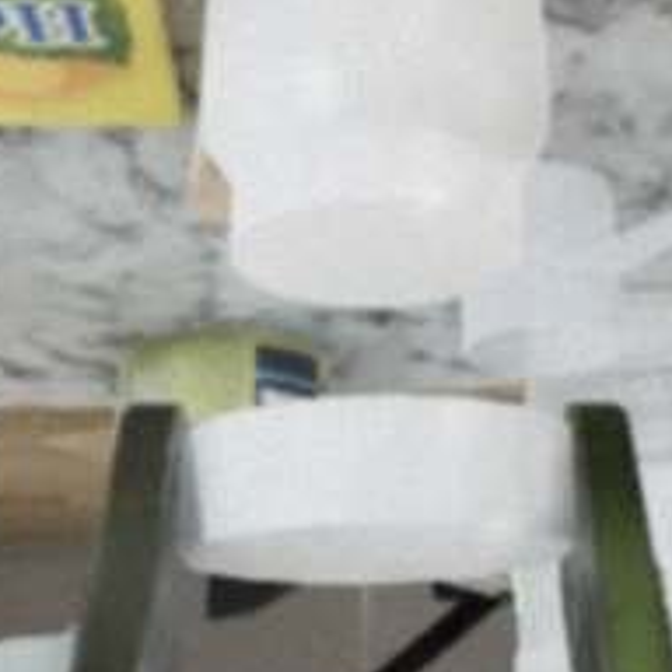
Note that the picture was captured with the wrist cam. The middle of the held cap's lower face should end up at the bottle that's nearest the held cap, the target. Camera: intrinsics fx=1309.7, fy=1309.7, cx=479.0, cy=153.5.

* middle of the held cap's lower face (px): (380, 445)
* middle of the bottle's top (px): (377, 258)
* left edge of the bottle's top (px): (229, 260)
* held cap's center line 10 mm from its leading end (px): (380, 531)
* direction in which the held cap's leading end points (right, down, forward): [-0.03, -0.91, 0.42]
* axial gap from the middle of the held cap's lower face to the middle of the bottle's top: 31 mm
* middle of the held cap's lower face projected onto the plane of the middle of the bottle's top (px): (379, 211)
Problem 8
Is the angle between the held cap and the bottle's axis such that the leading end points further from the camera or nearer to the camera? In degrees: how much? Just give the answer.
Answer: nearer, 1°
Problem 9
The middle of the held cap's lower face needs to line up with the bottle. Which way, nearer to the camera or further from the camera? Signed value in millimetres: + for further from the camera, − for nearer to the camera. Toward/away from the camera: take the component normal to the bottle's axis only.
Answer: 17
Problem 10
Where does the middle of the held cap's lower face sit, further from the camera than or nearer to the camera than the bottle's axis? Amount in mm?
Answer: nearer, 17 mm
